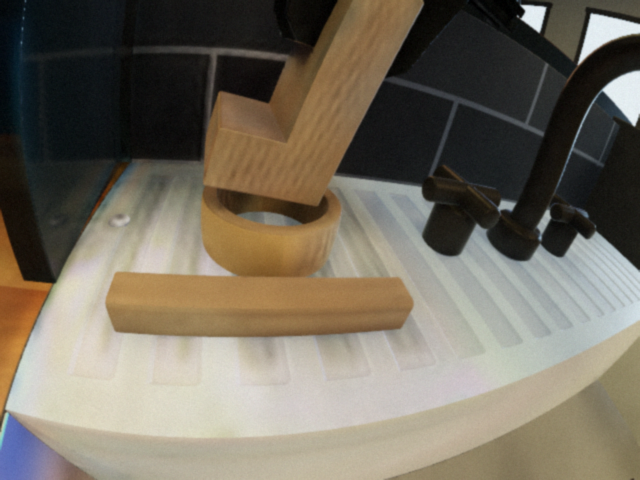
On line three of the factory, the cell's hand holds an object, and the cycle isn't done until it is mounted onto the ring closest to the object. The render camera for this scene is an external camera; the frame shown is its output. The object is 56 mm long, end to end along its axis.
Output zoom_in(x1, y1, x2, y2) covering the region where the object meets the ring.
zoom_in(70, 0, 440, 370)
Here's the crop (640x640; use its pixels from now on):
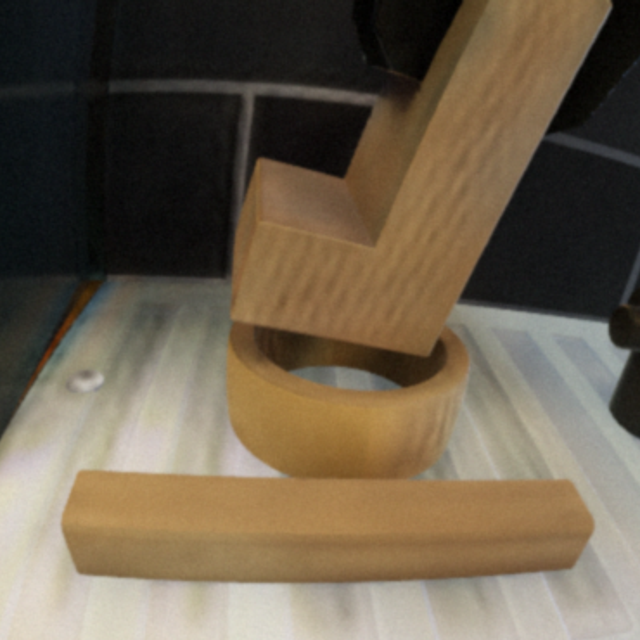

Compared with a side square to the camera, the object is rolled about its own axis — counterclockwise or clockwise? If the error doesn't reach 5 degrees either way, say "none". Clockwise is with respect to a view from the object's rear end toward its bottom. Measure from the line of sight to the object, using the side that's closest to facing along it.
counterclockwise

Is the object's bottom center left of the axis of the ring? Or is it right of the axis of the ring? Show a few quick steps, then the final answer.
Bottom at (322, 291), ring at (351, 338)
Gap along the axis ≈ 7.2 mm
Pushed straight on, it lands at (317, 331)
Its miss has a component of 34.1 px left
Scale that way ≈ 6.08 px/mm
Offset = 34.1 / 6.08 = 5.6 mm
So: left

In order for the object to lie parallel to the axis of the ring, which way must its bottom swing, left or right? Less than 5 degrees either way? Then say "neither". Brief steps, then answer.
Bottom at (322, 291)
30 mm back along its center line: (394, 113)
If it were straight, that would be at (352, 101)
The difference has a component of 43.5 px right
At about 7.18 px/mm, that's 43.5 / 7.18 = 6.1 mm
Its rear end leans asin(6.1 / 30) = 12° that way, so its bottom points left
So: right

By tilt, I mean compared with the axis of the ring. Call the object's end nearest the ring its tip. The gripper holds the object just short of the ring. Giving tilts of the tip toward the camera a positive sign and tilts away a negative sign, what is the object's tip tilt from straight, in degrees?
-4°

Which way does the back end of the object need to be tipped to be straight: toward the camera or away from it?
The back end needs to be tipped away from the camera.

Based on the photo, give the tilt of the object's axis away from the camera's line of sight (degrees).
64 degrees

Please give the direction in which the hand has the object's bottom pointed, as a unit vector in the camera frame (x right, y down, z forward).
[-0.40, 0.73, 0.55]

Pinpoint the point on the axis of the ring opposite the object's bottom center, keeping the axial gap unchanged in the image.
(357, 298)
